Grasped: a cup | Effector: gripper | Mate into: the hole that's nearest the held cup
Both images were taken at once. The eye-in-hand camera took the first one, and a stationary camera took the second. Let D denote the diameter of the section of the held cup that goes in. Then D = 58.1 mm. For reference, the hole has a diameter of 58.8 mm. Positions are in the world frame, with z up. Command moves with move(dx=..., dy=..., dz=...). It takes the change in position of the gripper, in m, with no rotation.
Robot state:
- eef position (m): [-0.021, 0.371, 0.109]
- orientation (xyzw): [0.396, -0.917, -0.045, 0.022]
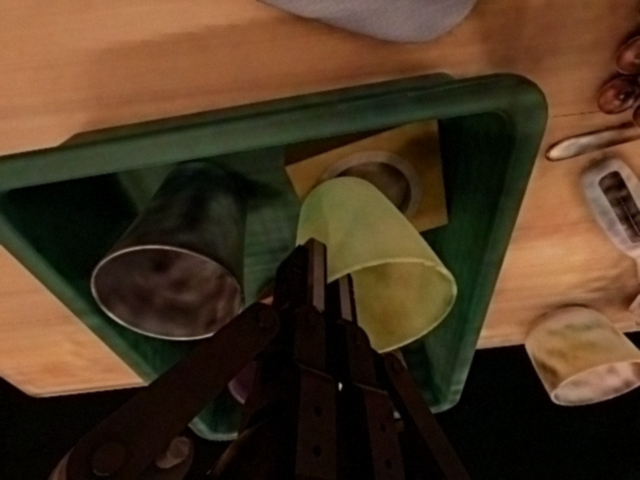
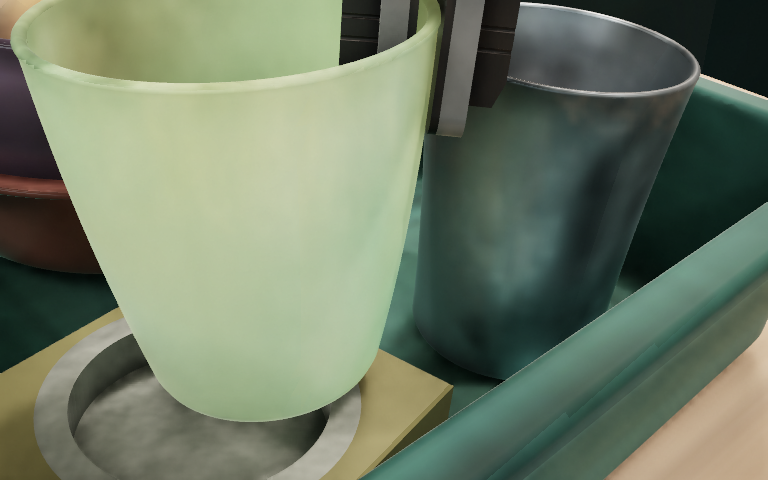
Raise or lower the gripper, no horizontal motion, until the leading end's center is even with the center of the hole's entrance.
move(dx=0.000, dy=0.000, dz=-0.005)
